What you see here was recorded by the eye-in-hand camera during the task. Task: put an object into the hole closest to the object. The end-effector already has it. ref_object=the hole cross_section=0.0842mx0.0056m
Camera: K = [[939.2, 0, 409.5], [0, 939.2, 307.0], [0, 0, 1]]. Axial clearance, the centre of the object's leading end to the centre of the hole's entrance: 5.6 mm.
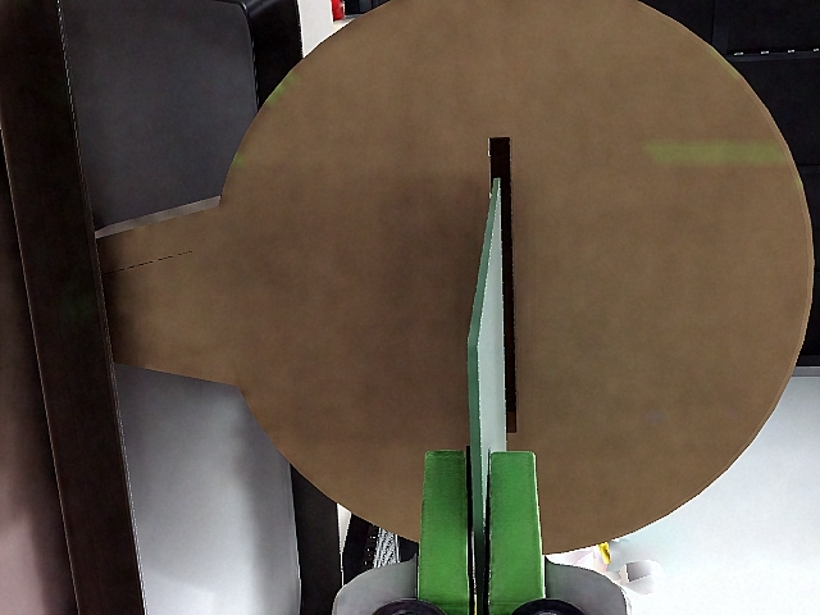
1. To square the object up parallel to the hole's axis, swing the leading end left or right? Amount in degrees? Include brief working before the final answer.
Leading end at [500, 323]
50 mm back along its center line: [494, 399]
If it were straight, that would be at [499, 387]
The difference has a component of 4.8 px left
At about 4.52 px/mm, that's 4.8 / 4.52 = 1.1 mm
Its rear end leans asin(1.1 / 50) = 1° that way, so its leading end points right
=> Left, 1 degree
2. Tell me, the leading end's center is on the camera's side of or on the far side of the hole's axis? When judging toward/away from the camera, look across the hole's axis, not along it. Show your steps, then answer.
Leading end at [500, 323], hole at [503, 291]
Gap along the axis ≈ 5.6 mm
Pushed straight in, it lands at [500, 317]
Its miss has a component of 26.0 px away from the camera
Scale that way ≈ 3.47 px/mm
Offset = 26.0 / 3.47 = 7.5 mm
=> Far side
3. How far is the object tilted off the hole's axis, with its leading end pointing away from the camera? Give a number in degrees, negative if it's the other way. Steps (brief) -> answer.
Leading end at [500, 323]
50 mm back along its center line: [494, 399]
If it were straight, that would be at [499, 387]
The difference has a component of 12.7 px away from the camera
At about 4.22 px/mm, that's 12.7 / 4.22 = 3.0 mm
Its rear end leans asin(3.0 / 50) = 3° that way, so its leading end points towards the camera
=> -3
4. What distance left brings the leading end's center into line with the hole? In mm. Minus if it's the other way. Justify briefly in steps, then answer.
Leading end at [500, 323], hole at [503, 291]
Gap along the axis ≈ 5.6 mm
Pushed straight in, it lands at [500, 317]
Its miss has a component of 2.6 px left
Scale that way ≈ 3.62 px/mm
Offset = 2.6 / 3.62 = 0.7 mm
=> -0.7
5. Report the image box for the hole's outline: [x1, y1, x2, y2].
[488, 136, 516, 432]
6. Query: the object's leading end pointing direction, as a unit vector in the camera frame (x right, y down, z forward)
[0.12, -0.33, 0.94]
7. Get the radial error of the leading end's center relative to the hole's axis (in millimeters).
7.5 mm
